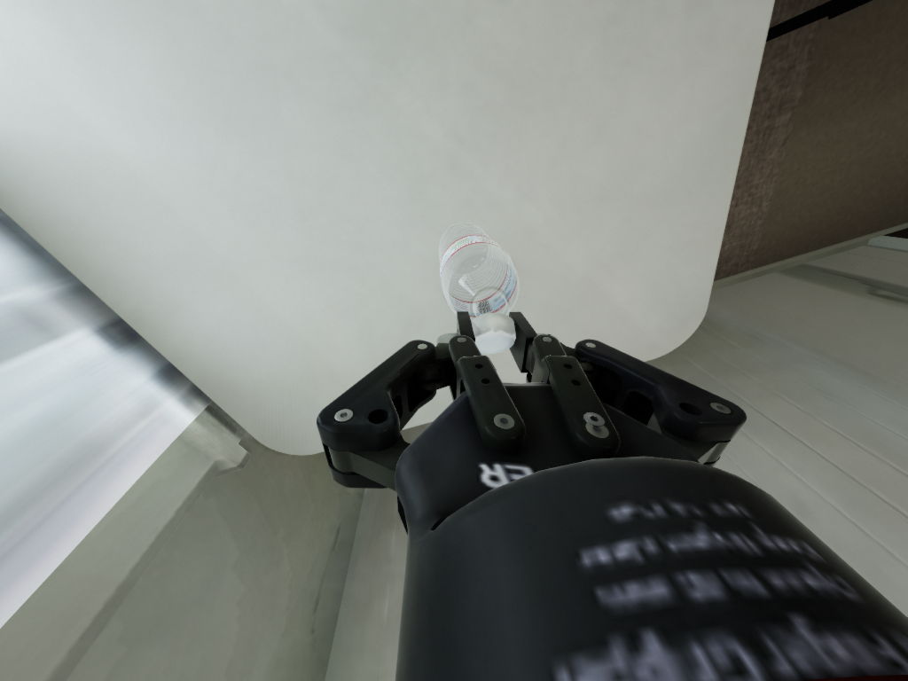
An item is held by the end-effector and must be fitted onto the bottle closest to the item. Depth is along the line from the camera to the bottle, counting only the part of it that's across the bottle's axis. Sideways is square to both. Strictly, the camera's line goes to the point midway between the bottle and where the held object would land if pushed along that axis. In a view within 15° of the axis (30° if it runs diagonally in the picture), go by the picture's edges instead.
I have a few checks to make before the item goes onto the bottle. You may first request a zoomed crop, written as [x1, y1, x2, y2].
[440, 270, 540, 370]
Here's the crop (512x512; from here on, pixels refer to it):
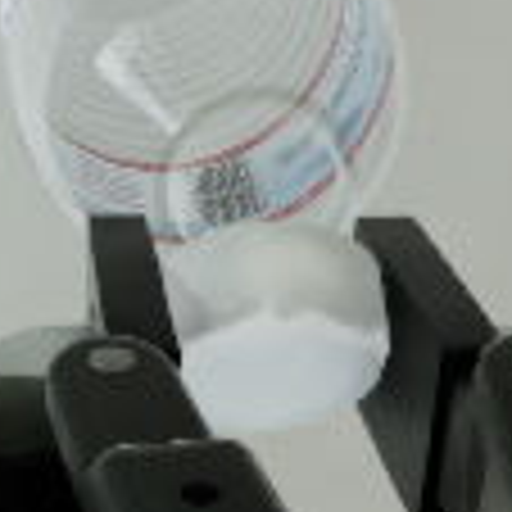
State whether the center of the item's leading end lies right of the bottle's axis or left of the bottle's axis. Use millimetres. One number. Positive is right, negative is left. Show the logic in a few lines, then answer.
Leading end at [257, 293], bottle at [270, 218]
Gap along the axis ≈ 17.0 mm
Pushed straight on, it lands at [232, 230]
Its miss has a component of 39.2 px left
Scale that way ≈ 7.89 px/mm
Offset = 39.2 / 7.89 = 5.0 mm
Final answer: -5.0
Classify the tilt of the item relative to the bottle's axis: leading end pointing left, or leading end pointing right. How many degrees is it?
Right, 12°
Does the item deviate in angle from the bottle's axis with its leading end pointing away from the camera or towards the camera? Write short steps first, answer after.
Leading end at [257, 293]
10 mm back along its center line: [267, 364]
If it were straight, that would be at [274, 336]
The difference has a component of 29.0 px away from the camera
At about 7.42 px/mm, that's 29.0 / 7.42 = 3.9 mm
Its back end leans asin(3.9 / 10) = 23° that way, so its leading end points towards the camera
Final answer: Towards
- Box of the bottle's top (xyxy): [184, 136, 355, 295]
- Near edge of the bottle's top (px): [239, 143]
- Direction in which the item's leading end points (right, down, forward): [-0.04, -0.84, 0.53]
